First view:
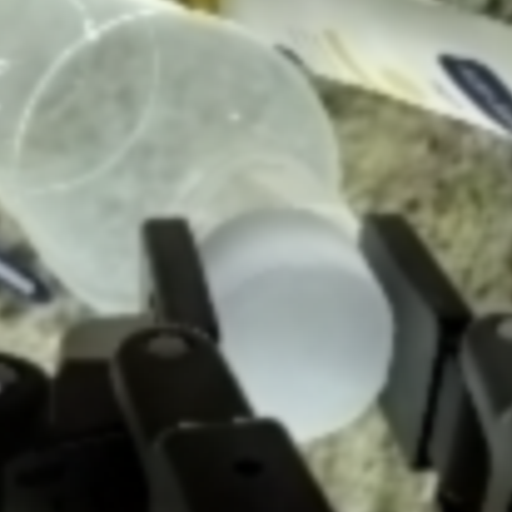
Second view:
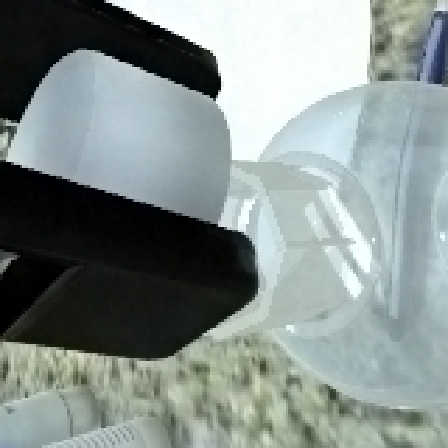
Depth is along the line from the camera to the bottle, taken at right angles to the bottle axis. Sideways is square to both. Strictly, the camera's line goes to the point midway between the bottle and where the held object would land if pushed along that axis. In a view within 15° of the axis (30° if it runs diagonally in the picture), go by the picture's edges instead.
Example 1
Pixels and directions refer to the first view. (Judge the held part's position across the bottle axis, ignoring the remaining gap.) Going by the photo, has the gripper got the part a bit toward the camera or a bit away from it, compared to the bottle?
A bit toward the camera, 5.8 mm.
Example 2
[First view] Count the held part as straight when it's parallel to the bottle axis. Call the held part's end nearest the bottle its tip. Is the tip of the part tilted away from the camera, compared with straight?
Yes
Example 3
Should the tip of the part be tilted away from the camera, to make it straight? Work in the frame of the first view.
No
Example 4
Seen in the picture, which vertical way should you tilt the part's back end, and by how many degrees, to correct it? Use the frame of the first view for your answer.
Up, 12°
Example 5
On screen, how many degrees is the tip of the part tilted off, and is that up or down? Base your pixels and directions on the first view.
12°, up
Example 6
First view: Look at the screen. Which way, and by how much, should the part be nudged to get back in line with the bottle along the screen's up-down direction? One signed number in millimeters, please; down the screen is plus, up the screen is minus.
-6.2 mm
